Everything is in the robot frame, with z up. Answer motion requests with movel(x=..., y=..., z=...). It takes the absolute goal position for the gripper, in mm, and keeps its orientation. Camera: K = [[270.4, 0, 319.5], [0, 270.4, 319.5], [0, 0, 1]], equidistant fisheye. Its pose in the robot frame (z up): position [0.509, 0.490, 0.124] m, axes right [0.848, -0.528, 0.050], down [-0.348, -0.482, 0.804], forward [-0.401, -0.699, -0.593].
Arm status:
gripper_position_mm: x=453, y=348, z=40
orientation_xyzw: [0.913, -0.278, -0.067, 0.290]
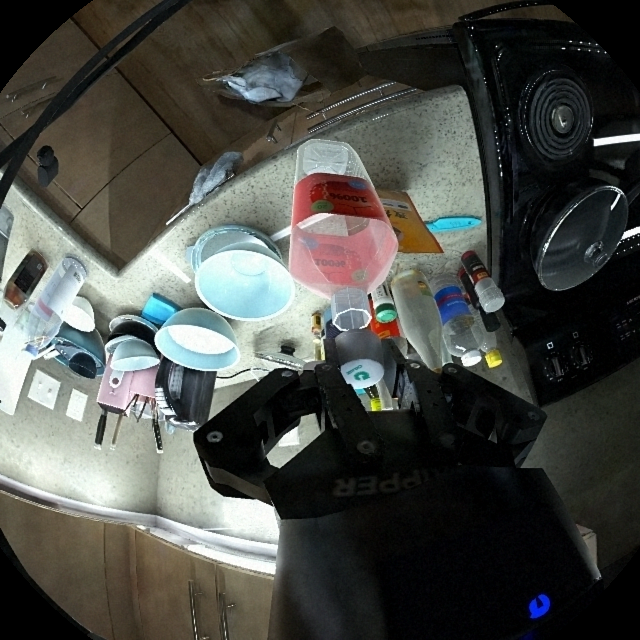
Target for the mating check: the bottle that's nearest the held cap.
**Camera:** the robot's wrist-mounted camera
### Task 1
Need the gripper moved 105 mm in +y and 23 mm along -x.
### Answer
movel(x=430, y=453, z=40)
